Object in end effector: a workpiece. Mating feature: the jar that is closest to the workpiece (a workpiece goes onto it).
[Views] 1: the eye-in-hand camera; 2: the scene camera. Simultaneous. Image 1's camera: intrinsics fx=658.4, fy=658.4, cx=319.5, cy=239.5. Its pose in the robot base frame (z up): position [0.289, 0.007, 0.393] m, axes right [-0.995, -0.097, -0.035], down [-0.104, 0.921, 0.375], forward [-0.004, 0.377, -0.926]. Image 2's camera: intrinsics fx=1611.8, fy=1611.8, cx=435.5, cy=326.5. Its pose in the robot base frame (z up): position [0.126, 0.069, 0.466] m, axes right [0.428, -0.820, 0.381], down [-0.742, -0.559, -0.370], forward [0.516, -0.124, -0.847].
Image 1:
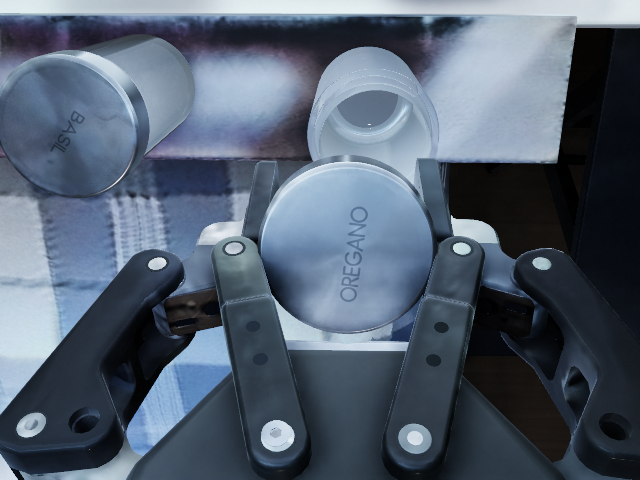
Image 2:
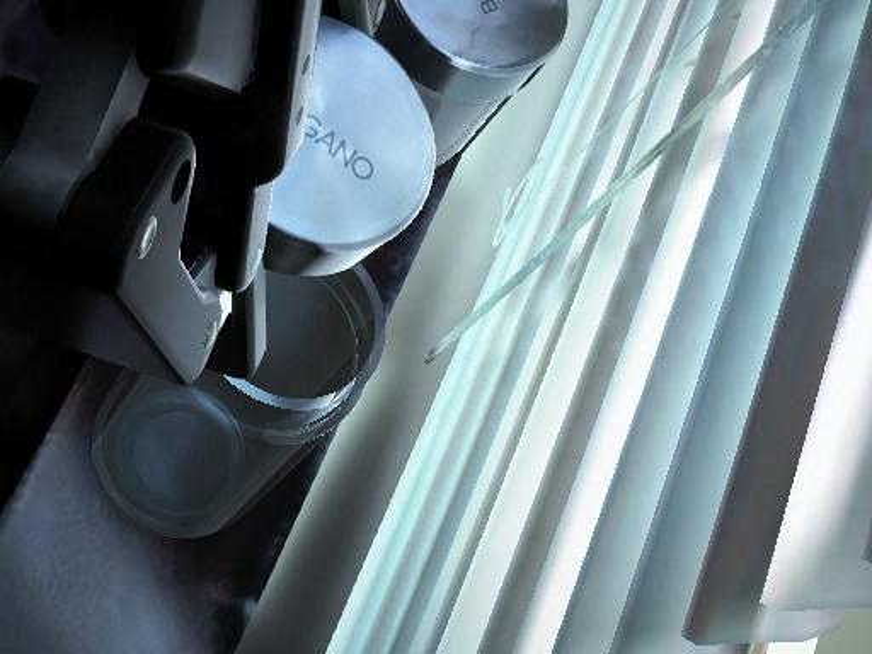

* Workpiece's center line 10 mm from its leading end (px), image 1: x=347, y=248
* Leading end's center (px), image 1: x=346, y=237
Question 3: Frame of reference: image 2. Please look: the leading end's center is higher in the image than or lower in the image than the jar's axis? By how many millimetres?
Higher, 13.8 mm
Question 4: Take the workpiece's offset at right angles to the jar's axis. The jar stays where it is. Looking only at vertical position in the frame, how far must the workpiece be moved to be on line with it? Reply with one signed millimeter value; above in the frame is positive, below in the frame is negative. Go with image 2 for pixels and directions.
-13.8 mm
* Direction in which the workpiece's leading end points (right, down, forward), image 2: [-0.47, 0.32, 0.82]
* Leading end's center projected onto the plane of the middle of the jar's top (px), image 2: x=234, y=238
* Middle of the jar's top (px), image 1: x=374, y=146
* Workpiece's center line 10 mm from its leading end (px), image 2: x=311, y=133
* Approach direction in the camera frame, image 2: [-0.38, 0.37, 0.85]
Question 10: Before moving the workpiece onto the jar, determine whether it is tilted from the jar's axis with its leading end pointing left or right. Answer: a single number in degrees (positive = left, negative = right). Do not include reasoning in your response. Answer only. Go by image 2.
6
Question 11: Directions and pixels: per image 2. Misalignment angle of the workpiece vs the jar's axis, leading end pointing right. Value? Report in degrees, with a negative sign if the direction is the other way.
-6
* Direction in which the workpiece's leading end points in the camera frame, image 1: [0.03, -0.28, 0.96]
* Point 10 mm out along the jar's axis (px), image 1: x=376, y=155
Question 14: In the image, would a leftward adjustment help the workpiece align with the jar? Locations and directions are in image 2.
No
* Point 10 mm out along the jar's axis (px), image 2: x=308, y=294
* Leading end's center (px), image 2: x=287, y=157
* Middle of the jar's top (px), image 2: x=291, y=314
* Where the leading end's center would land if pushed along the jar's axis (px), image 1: x=346, y=197
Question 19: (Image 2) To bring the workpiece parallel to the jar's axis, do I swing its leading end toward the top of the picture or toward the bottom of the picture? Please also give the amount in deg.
Down, 2 degrees
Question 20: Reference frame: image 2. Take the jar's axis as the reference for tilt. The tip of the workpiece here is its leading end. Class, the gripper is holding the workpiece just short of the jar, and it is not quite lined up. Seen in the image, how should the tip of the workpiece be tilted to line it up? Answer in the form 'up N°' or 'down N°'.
down 2°
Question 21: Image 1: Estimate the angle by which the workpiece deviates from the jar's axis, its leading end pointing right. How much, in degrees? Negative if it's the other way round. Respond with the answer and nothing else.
-1
